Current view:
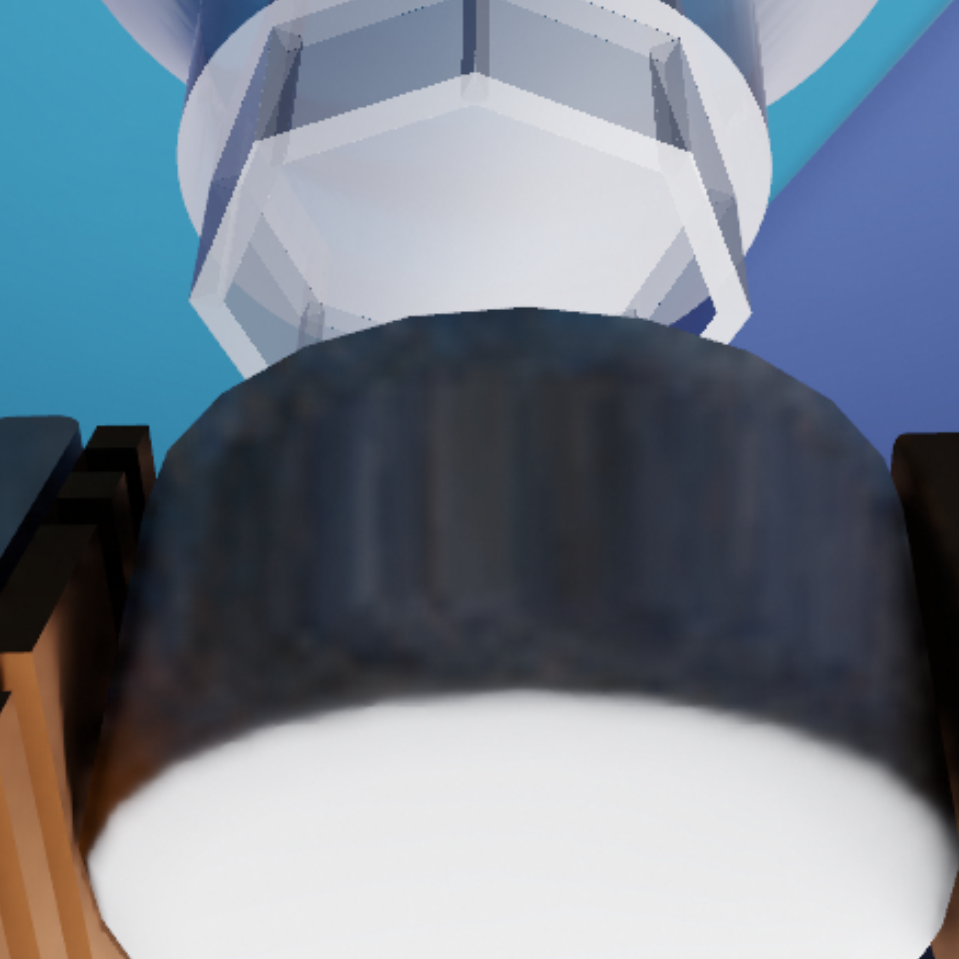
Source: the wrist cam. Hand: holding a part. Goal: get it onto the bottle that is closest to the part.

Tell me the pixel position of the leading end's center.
[524, 555]

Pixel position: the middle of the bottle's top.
[472, 309]

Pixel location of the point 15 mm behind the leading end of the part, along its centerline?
[520, 905]

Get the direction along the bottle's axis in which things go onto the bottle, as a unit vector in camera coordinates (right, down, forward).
[0.00, -0.77, 0.63]

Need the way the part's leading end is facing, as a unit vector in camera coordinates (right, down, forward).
[0.01, -0.78, 0.63]

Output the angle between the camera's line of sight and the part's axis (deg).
53°

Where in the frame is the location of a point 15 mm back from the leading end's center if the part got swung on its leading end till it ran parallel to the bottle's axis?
[523, 903]

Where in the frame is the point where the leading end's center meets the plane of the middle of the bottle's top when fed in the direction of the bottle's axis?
[524, 335]

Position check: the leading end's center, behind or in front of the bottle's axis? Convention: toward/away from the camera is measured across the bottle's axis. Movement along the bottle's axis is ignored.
behind

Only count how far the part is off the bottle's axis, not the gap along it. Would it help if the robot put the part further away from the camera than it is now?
No

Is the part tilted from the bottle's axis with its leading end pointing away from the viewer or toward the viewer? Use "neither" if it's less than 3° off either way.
neither

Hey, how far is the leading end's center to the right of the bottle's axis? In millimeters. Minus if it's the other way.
2
